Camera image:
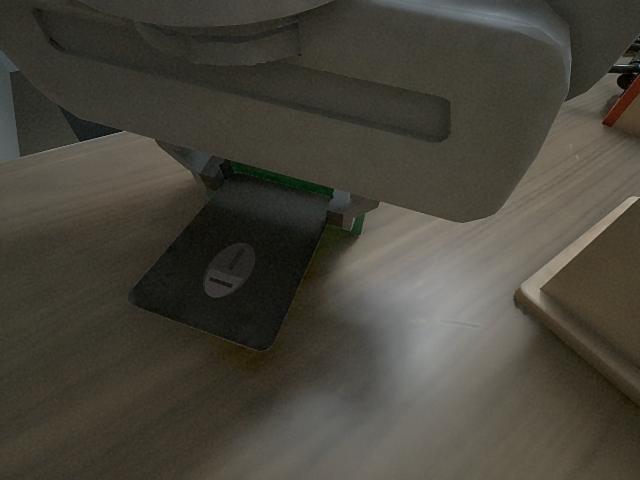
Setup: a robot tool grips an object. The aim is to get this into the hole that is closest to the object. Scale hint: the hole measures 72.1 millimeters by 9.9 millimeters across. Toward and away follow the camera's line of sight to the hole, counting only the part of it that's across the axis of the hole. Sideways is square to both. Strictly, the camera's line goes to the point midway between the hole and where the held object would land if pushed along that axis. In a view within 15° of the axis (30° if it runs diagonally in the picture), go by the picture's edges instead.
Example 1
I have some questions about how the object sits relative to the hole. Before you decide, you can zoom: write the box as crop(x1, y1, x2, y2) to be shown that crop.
crop(140, 70, 460, 390)
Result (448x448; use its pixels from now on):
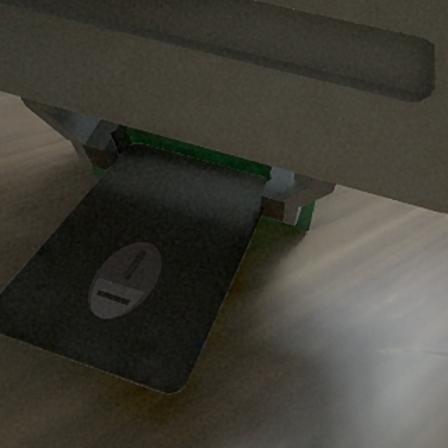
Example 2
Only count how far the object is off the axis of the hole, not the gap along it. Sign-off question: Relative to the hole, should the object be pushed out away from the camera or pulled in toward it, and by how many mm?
Out away from the camera, 4.7 mm
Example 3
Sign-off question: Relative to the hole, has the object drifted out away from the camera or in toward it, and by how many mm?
In toward the camera, 4.7 mm
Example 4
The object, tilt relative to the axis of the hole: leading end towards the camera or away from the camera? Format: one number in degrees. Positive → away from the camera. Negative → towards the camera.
2.9
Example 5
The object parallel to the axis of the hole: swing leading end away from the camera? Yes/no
No
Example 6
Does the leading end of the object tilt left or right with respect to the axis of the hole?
Right
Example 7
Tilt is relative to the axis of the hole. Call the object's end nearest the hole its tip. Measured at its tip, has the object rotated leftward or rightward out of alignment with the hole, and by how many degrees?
Rightward, 2.0°
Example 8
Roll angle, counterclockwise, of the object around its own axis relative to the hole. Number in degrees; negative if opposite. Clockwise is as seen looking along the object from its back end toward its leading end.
-1.2
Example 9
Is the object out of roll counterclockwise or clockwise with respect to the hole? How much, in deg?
1.2 degrees clockwise
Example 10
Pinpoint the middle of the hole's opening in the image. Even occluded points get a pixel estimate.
(202, 160)
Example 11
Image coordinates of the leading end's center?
(202, 162)
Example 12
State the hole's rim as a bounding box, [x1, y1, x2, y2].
[129, 136, 280, 186]
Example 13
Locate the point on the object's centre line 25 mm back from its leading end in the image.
(179, 198)
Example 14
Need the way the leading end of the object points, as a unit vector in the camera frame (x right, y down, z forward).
[0.30, -0.69, 0.66]
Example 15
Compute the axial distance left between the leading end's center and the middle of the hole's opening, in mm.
5.1
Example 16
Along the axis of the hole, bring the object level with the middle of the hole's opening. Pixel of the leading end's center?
(206, 154)
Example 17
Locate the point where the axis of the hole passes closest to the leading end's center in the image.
(198, 168)
